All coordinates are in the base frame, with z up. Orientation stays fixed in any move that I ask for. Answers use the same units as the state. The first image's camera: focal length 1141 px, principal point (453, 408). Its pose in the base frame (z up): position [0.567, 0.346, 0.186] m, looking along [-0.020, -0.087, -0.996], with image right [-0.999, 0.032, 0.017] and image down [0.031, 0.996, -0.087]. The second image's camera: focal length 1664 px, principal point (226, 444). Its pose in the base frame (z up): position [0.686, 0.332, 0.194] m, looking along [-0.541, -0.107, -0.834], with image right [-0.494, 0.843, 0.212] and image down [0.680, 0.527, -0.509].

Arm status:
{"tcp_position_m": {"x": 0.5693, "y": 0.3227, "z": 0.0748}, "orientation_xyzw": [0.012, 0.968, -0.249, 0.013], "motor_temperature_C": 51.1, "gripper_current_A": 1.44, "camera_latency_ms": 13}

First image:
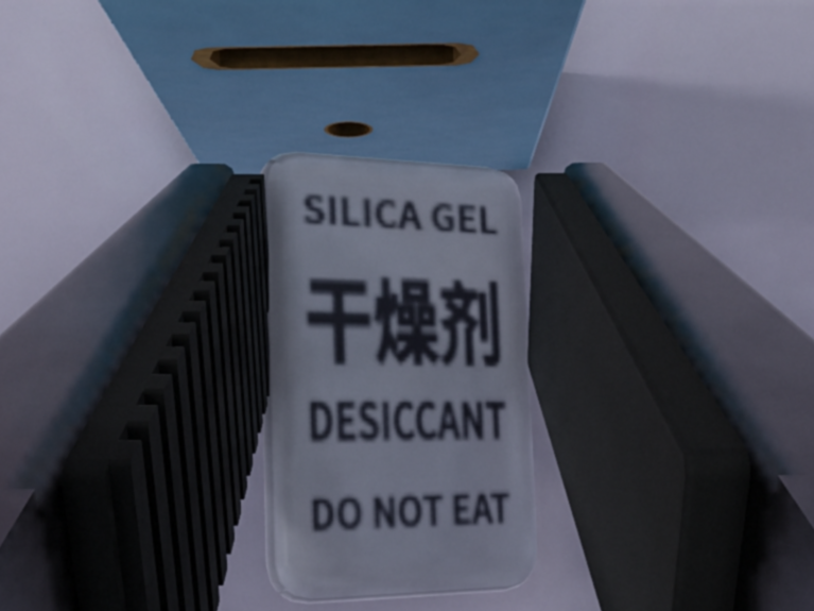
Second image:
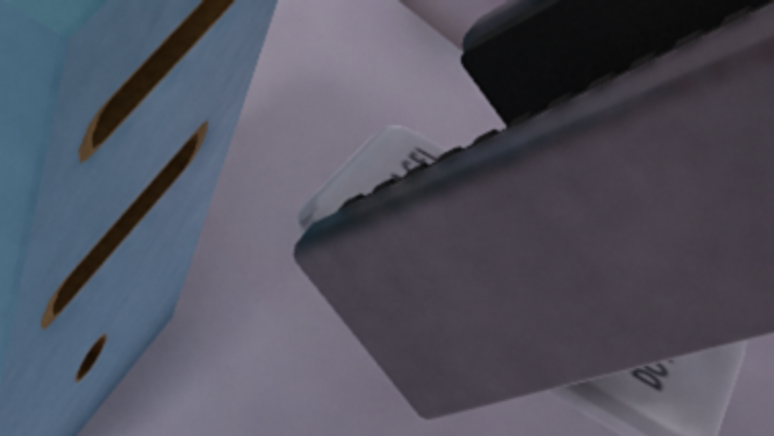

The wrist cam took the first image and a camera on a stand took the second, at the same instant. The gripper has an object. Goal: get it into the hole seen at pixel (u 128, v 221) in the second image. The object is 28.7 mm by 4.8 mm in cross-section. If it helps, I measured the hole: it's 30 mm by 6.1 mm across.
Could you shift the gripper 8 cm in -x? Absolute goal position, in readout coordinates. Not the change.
{"x": 0.4893, "y": 0.3227, "z": 0.0748}
